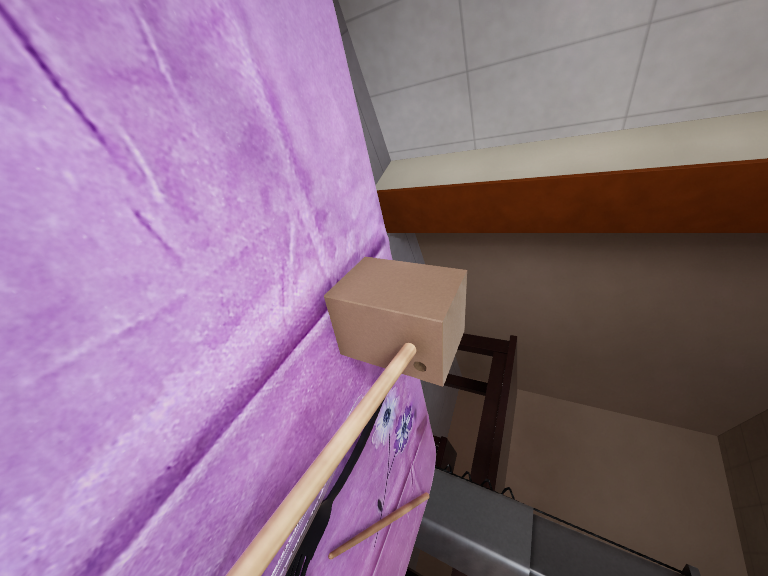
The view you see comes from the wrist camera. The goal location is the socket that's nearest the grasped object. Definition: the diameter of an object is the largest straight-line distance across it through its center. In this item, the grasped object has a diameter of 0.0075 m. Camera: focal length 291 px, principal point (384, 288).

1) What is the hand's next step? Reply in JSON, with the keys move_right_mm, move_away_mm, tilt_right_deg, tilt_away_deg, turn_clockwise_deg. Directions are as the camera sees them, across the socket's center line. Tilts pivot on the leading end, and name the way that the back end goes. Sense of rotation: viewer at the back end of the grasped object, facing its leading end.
{"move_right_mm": 9.4, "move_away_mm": 16.3, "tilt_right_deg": 5, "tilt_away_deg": 8, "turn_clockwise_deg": 0}
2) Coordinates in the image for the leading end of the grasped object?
(410, 348)
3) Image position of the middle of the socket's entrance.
(419, 366)
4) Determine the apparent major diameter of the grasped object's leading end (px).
14 px
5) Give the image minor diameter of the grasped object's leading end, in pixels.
10 px
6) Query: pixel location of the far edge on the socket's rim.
(417, 370)
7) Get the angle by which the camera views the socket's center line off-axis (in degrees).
53°
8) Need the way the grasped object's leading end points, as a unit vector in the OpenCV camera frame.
[0.48, -0.40, 0.78]
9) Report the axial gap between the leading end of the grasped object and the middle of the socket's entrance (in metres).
0.0043 m
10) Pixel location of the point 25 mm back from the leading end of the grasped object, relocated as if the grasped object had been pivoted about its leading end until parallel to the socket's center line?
(391, 383)
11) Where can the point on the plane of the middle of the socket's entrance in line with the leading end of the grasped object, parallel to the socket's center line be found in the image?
(413, 342)
